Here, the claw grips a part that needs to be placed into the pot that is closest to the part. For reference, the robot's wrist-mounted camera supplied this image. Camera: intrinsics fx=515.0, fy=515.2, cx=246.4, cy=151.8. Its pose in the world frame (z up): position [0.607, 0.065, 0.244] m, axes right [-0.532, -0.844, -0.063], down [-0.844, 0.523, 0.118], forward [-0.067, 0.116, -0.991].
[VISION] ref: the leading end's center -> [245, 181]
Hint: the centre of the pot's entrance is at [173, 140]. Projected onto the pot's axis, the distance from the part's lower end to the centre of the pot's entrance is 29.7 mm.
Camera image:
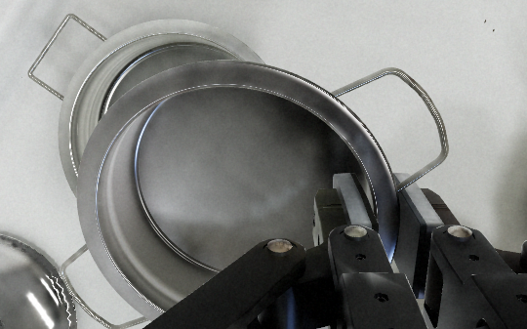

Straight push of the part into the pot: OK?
No. Swing the part's back end 4.4° to the right and 14.9° toward the top of the picture, pivoting on its leading end. Move the part 31.9 mm to the left and 11.3 mm toward the top of the picture. Then slide it straight in.

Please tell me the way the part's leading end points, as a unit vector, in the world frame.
[0.18, -0.20, -0.96]

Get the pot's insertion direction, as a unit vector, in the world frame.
[0.00, 0.00, -1.00]

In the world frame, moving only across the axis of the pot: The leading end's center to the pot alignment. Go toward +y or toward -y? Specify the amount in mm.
+y, 20.9 mm

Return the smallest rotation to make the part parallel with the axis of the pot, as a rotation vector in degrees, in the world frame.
[12, 10, 0]

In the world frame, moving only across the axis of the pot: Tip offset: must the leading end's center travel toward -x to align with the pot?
no
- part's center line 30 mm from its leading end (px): [231, 223]
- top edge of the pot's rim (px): [171, 33]
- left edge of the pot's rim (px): [70, 140]
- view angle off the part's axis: 26.3°
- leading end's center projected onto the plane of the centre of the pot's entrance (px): [250, 168]
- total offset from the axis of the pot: 33.8 mm
